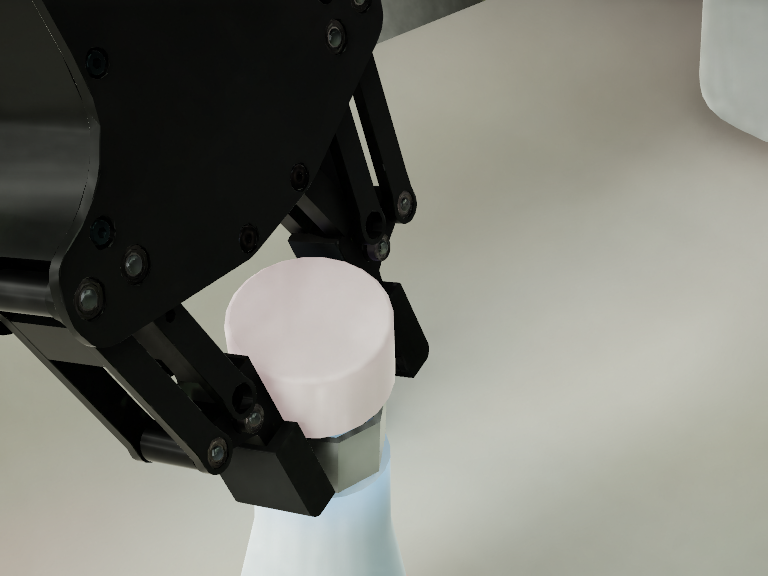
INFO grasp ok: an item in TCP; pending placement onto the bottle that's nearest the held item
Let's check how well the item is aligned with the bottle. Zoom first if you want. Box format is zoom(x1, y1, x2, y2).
zoom(190, 280, 440, 530)
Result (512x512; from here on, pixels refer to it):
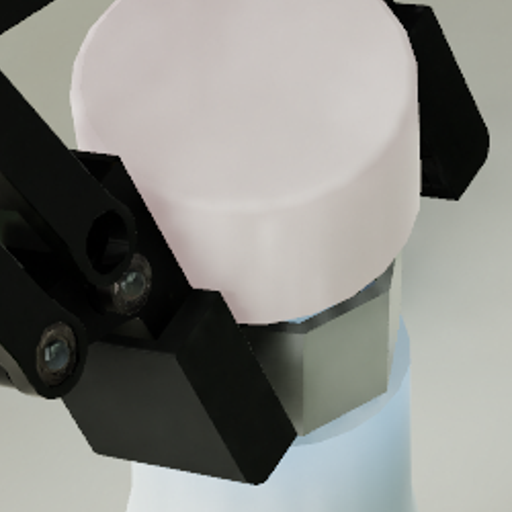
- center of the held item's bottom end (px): (254, 189)
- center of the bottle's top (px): (271, 241)
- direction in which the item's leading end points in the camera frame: [0.02, 0.67, 0.75]
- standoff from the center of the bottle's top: 6 mm
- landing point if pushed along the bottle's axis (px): (254, 237)
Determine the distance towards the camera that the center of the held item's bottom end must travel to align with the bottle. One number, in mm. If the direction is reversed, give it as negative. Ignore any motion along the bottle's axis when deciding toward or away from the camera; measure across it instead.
1
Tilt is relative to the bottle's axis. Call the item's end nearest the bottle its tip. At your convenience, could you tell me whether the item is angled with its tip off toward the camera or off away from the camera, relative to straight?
Away
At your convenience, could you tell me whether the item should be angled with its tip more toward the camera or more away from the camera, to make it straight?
Toward
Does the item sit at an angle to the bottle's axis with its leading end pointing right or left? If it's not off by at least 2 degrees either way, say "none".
right
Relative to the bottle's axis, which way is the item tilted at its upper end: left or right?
left
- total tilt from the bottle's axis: 10.1 degrees
